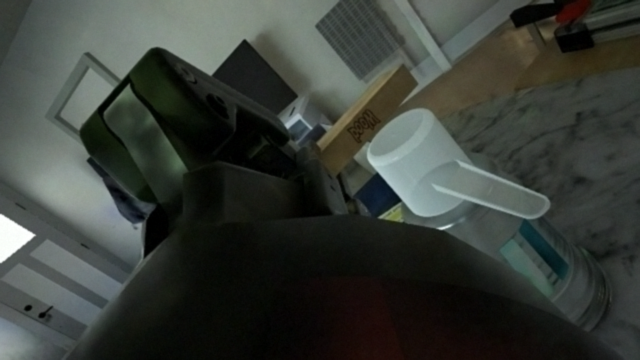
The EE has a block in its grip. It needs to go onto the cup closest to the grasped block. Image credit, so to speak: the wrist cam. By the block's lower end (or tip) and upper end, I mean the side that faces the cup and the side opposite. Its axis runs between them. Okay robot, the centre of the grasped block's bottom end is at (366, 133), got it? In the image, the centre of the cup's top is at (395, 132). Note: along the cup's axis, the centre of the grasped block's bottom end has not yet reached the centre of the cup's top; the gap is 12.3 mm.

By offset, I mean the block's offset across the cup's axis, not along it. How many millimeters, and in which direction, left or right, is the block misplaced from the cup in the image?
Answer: 12.4 mm, left
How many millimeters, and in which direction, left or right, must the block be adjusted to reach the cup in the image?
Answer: 12.4 mm, right
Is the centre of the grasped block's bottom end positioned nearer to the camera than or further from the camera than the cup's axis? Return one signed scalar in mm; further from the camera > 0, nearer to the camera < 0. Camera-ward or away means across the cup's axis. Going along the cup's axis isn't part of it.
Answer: -2.3
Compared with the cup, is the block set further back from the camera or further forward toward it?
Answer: Further forward
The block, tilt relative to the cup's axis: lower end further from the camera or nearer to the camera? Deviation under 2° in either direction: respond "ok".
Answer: Nearer
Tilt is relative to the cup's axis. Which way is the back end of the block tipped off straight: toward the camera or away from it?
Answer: The back end is tipped away from the camera.
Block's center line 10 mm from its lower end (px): (354, 120)
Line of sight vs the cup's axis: 67°
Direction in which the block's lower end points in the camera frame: [0.68, 0.68, 0.28]
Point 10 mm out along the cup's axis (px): (384, 120)
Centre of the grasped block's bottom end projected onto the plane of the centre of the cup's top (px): (379, 148)
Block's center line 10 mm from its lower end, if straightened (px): (354, 120)
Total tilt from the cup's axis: 4°
